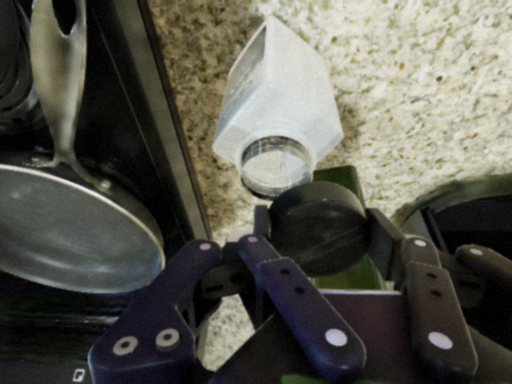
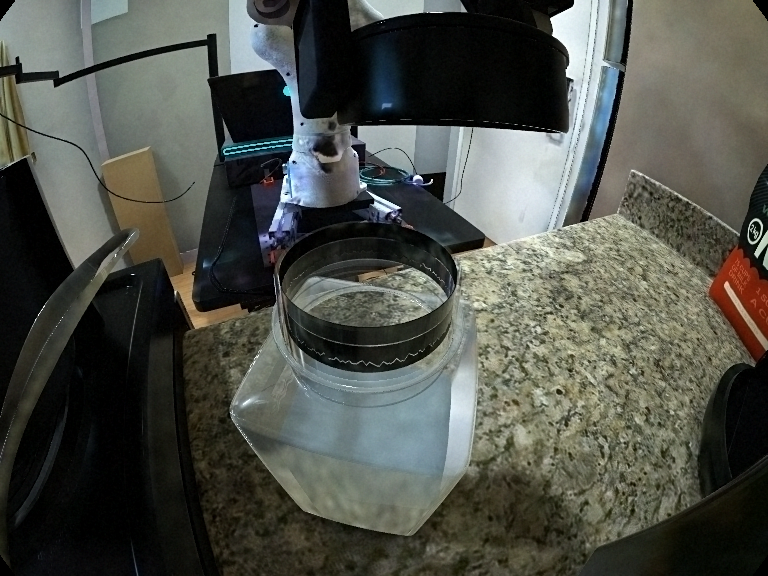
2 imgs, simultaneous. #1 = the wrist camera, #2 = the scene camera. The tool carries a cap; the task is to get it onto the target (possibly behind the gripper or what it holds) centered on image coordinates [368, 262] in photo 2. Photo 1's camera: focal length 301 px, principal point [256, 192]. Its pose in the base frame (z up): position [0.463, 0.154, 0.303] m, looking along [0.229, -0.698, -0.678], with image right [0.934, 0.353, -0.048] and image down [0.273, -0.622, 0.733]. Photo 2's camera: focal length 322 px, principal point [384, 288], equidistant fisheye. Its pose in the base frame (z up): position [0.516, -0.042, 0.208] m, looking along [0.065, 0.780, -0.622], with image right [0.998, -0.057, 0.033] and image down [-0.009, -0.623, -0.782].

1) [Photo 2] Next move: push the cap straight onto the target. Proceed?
Not yet. Tilt the cap's tail end 4.6° to the right and 10.6° toward the viewer, pivoting on its leading end. Move the cap 18.4 mm to the left and 12.0 mm toward the viewer. Then slide it straight on.

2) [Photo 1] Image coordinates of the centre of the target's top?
[275, 178]

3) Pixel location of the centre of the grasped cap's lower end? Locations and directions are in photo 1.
[313, 220]

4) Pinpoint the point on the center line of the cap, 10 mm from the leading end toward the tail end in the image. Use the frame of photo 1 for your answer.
[315, 232]

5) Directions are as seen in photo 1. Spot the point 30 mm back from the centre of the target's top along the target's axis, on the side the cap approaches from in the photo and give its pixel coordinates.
[275, 214]

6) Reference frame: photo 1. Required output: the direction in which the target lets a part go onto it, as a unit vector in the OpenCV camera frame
[0.05, -0.73, 0.68]

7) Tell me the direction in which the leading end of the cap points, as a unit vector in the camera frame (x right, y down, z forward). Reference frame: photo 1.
[0.03, -0.58, 0.81]

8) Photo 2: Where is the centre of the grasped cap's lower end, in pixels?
[453, 124]

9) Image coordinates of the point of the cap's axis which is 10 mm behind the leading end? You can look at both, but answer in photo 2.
[452, 84]

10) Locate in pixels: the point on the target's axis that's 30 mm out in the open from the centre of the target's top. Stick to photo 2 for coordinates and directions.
[369, 146]

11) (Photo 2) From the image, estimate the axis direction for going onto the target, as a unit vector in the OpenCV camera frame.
[-0.03, 0.78, 0.62]

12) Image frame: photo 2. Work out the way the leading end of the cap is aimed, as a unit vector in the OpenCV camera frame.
[0.03, 0.89, 0.46]

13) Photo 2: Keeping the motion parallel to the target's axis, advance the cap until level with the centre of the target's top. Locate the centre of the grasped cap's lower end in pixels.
[437, 245]

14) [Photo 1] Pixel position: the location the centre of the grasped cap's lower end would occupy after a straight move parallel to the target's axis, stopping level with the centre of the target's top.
[309, 178]
